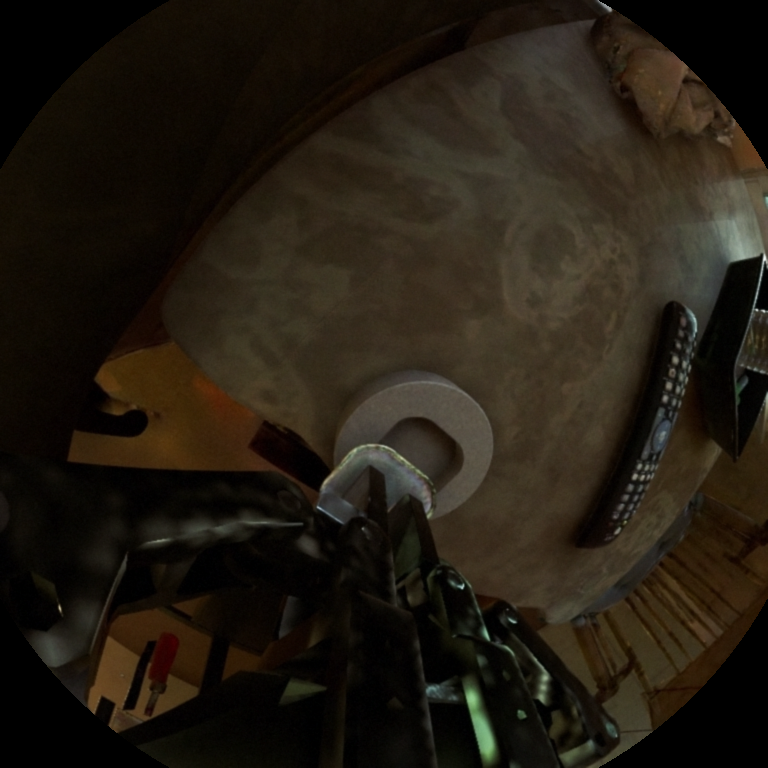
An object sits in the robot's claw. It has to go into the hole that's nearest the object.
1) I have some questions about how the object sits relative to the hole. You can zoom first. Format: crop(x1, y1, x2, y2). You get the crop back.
crop(240, 370, 530, 660)
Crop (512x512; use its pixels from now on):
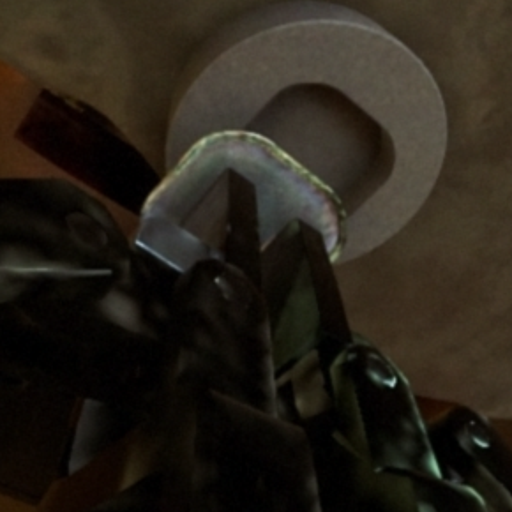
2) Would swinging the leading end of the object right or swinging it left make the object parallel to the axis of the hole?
right
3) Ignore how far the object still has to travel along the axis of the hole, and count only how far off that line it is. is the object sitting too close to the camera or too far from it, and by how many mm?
too close to the camera, 6.8 mm
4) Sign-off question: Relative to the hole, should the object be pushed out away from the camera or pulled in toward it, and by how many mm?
Out away from the camera, 6.8 mm
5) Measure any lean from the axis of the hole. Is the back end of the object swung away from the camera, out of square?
No
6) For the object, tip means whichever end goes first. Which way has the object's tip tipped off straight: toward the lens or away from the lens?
Away from the lens, by 12°.
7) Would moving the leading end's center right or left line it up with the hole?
right
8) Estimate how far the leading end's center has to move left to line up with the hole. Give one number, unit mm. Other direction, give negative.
-19.7
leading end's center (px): (244, 226)
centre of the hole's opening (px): (313, 162)
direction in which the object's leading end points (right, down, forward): [-0.12, -0.03, 0.99]
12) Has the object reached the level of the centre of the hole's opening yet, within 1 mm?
no
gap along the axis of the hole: 28.5 mm
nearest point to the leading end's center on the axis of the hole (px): (339, 225)
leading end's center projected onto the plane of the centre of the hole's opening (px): (234, 161)
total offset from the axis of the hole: 20.8 mm
